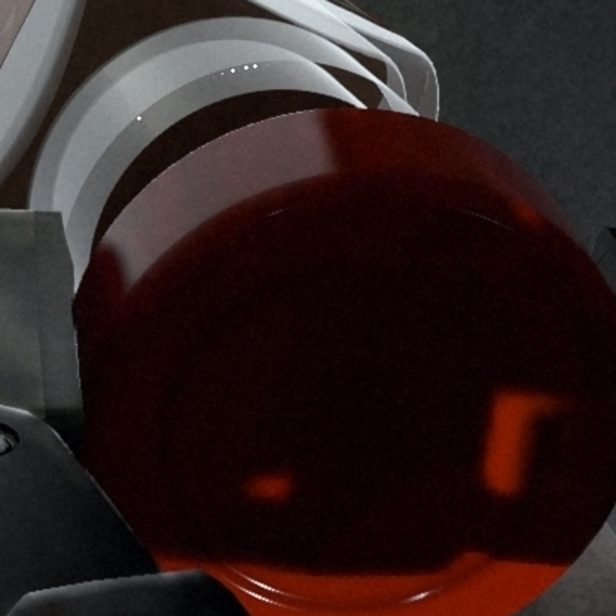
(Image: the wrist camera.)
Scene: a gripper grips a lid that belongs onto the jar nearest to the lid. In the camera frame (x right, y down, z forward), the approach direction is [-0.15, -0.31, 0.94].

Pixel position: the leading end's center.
(328, 353)
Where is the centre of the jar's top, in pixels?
(266, 264)
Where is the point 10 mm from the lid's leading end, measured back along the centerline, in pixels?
(351, 413)
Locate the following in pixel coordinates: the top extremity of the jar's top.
(277, 59)
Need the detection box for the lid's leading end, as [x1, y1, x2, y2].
[64, 107, 595, 575]
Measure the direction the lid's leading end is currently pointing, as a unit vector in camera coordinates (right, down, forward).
[-0.01, -0.38, 0.93]
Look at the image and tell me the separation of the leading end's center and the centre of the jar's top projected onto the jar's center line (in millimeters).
16
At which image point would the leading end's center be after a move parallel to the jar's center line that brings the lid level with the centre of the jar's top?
(272, 281)
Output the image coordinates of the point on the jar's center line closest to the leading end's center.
(321, 334)
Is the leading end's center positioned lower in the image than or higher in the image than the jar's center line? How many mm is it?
2 mm lower
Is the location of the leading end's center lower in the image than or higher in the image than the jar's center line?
lower
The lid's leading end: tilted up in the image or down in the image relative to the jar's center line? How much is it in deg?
4 degrees up
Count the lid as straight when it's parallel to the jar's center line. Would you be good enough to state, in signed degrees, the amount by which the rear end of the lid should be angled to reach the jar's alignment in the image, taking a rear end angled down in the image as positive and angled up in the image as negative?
-4°
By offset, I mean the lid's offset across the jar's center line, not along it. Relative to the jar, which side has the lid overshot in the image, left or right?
Right
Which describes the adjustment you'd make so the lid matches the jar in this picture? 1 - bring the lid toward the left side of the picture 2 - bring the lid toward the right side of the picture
1
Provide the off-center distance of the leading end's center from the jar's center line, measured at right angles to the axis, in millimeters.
2
